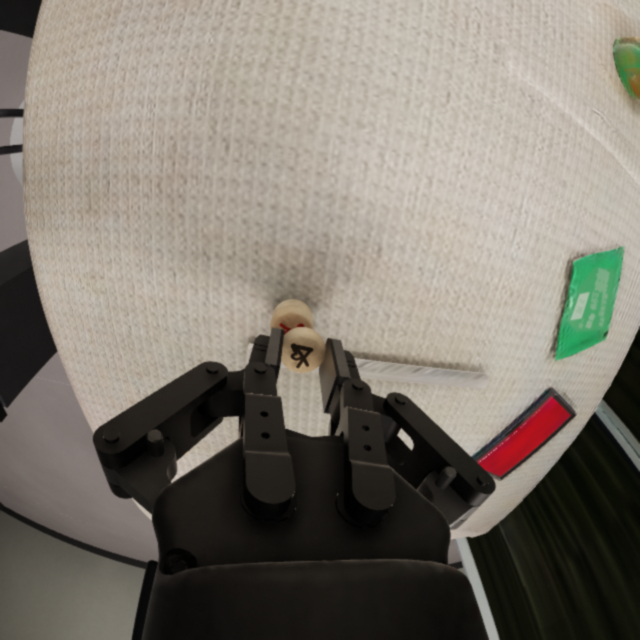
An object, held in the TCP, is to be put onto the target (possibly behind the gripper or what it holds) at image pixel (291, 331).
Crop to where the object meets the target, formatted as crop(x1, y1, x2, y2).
crop(250, 280, 350, 380)
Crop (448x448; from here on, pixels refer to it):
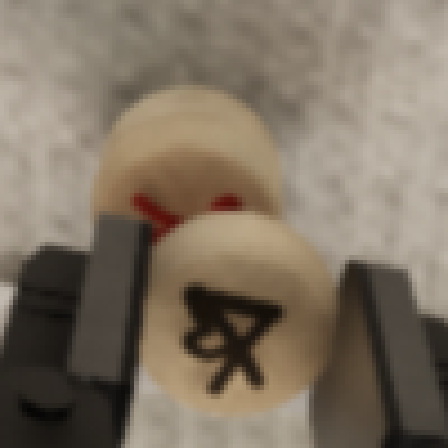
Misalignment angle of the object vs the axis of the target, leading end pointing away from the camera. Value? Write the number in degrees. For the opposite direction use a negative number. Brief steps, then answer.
If it were straight, the object would be seen about 33° from end-on
It's seen about 31° from end-on
Its rear end leans 33 - 31 = 2° nearer to the camera, so its leading end points further from the camera
Answer: 2
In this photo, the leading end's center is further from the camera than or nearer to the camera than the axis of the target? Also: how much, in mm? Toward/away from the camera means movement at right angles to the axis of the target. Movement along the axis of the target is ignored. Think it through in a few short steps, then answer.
Leading end at (233, 290), target at (186, 229)
Gap along the axis ≈ 8.5 mm
Pushed straight on, it lands at (232, 254)
Its miss has a component of 24.3 px further from the camera
Scale that way ≈ 6.71 px/mm
Offset = 24.3 / 6.71 = 3.6 mm
Answer: Further, 3.6 mm
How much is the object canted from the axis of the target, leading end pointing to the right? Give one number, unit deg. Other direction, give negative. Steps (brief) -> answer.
Leading end at (233, 290)
10 mm back along its center line: (233, 334)
If it were straight, that would be at (233, 336)
The difference has a component of 0.0 px to the right
At about 8.53 px/mm, that's 0.0 / 8.53 = 0.0 mm
Its rear end leans asin(0.0 / 10) = 0° that way
Answer: 0
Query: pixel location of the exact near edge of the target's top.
(187, 146)
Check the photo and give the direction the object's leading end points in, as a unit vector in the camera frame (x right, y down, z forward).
[-0.06, -0.45, 0.89]
